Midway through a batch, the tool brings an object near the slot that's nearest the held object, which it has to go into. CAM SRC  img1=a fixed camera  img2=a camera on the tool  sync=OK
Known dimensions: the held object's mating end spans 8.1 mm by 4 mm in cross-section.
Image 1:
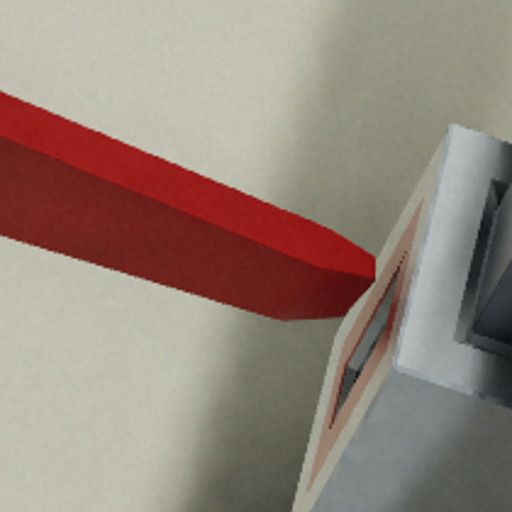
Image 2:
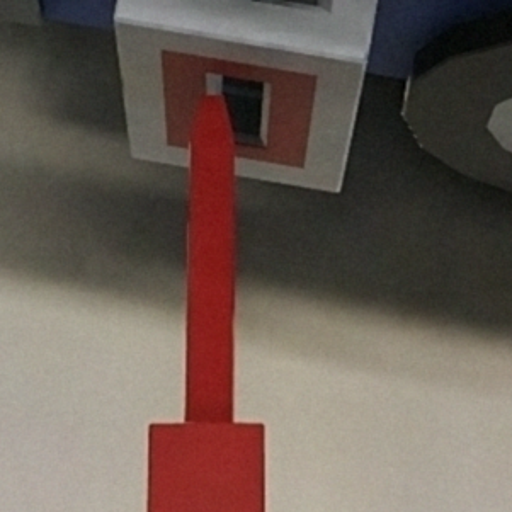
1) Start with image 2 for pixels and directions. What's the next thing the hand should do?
Swing the object's rear end 9° left and 12° farther from the camera, pivoting on its leading end. Turn it 3° clockwise, as seen from its rear end. Shift the object 2.2 mm right and 3.6 mm farther from the camera. Then guide it straight in.

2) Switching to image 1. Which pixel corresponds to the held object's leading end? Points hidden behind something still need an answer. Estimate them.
(359, 289)

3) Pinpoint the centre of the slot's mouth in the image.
(366, 346)

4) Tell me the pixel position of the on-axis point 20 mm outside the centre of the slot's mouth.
(104, 257)

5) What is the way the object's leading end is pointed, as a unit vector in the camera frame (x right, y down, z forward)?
[0.90, 0.26, 0.35]

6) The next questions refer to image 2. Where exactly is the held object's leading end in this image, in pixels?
(213, 112)

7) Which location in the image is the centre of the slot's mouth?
(237, 111)

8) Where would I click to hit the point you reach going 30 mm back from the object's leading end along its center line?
(211, 412)

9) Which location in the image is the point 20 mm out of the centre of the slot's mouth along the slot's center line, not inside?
(199, 314)

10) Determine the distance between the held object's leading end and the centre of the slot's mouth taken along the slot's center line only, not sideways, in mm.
2.0 mm

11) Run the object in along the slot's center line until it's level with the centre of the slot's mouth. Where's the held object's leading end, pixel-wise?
(217, 90)

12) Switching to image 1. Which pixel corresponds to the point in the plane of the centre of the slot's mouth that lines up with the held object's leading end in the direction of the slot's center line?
(385, 298)

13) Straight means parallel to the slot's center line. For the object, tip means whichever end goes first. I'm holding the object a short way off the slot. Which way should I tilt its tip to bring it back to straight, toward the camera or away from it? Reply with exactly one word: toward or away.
toward

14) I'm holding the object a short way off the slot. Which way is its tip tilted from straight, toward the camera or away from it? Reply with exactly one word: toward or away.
away
